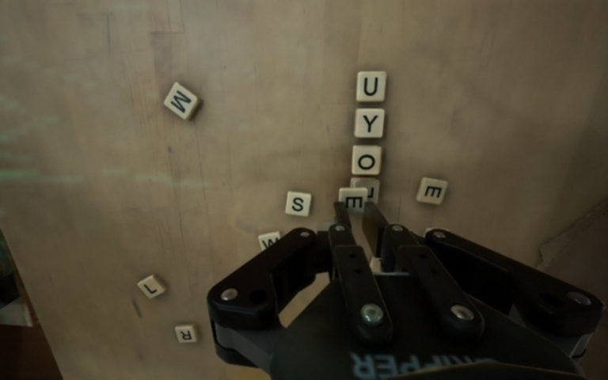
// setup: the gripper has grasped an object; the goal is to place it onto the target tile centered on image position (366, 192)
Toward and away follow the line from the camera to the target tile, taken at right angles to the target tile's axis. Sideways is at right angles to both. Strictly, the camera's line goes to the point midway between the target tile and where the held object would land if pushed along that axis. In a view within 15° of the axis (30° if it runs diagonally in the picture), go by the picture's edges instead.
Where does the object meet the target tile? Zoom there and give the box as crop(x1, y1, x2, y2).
crop(290, 140, 410, 260)
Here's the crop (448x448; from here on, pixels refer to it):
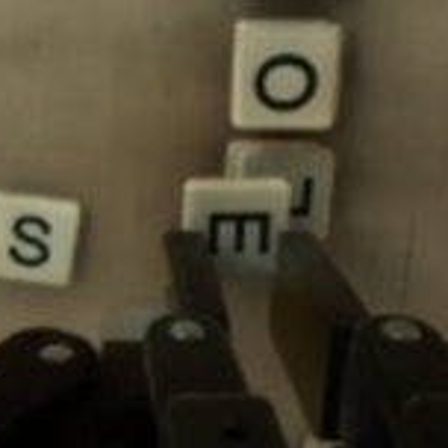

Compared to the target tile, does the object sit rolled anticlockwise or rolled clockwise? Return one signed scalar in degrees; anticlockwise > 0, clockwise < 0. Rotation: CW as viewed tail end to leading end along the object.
1
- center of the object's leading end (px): [233, 225]
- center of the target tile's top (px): [285, 197]
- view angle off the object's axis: 22°
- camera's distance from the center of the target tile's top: 18.8 cm
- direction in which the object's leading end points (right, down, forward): [0.00, -0.29, 0.96]
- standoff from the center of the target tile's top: 14.2 mm
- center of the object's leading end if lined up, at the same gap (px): [301, 221]
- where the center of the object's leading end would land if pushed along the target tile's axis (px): [222, 201]
